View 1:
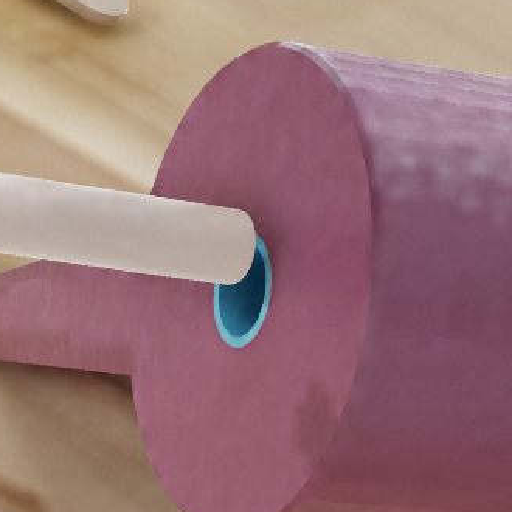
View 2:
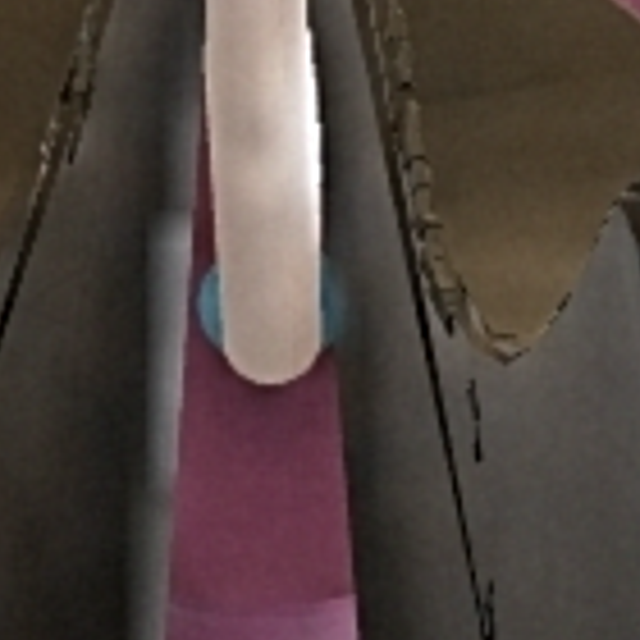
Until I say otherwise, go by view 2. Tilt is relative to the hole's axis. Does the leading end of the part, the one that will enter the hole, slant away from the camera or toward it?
away
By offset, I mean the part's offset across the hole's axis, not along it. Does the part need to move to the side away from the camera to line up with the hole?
Yes
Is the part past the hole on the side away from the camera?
No
